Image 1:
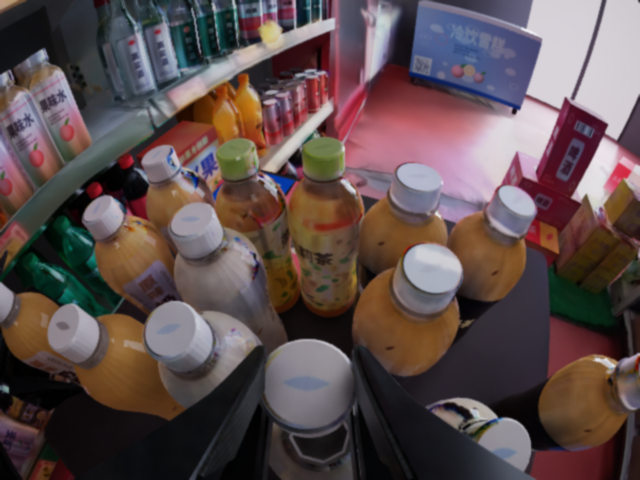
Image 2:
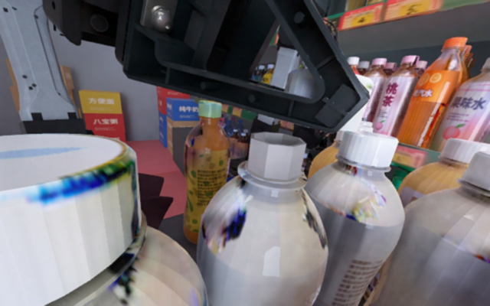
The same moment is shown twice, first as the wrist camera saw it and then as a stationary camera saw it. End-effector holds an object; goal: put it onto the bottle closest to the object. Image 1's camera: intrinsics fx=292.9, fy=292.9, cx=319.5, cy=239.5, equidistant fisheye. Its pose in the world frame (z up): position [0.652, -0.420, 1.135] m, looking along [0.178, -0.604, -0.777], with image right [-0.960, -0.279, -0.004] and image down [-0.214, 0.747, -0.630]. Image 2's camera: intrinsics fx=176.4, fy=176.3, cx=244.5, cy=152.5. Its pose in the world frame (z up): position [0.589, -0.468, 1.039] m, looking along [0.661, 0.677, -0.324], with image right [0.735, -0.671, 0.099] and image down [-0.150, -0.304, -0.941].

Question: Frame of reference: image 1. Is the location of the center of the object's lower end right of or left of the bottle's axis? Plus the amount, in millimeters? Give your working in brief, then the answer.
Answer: Lower end at (309, 395), bottle at (320, 434)
Gap along the axis ≈ 8.8 mm
Pushed straight on, it lands at (310, 399)
Its miss has a component of 10.1 px left
Scale that way ≈ 2.71 px/mm
Offset = 10.1 / 2.71 = 3.7 mm
Answer: left, 3.7 mm

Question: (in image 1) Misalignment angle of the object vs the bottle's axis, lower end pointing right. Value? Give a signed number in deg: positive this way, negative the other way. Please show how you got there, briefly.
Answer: Lower end at (309, 395)
10 mm back along its center line: (308, 389)
If it were straight, that would be at (308, 391)
The difference has a component of 0.6 px left
At about 3.14 px/mm, that's 0.6 / 3.14 = 0.2 mm
Its upper end leans asin(0.2 / 10) = 1° that way, so its lower end points right
Answer: +1

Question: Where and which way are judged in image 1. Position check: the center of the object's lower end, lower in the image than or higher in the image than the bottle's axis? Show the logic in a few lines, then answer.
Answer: Lower end at (309, 395), bottle at (320, 434)
Gap along the axis ≈ 8.8 mm
Pushed straight on, it lands at (310, 399)
Its miss has a component of 35.4 px up in the image
Scale that way ≈ 2.54 px/mm
Offset = 35.4 / 2.54 = 13.9 mm
Answer: higher

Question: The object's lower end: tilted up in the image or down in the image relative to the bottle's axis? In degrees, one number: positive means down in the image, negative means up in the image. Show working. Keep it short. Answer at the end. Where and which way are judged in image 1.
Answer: Lower end at (309, 395)
10 mm back along its center line: (308, 389)
If it were straight, that would be at (308, 391)
The difference has a component of 1.7 px up in the image
At about 2.97 px/mm, that's 1.7 / 2.97 = 0.6 mm
Its upper end leans asin(0.6 / 10) = 3° that way, so its lower end points down in the image
Answer: +3
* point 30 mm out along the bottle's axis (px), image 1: (320, 432)
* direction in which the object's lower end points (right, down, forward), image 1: [0.02, 0.67, 0.74]
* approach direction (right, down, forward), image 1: [0.00, 0.63, 0.78]
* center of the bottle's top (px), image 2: (277, 138)
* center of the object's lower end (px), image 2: (315, 123)
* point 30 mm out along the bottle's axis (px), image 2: (289, 65)
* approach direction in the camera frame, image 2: [-0.10, 0.94, 0.32]
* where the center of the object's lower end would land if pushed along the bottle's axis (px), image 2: (310, 143)

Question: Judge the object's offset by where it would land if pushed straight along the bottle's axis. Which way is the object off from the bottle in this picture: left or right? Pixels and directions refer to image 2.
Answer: right

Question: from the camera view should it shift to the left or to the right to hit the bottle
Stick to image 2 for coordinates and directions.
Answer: to the left
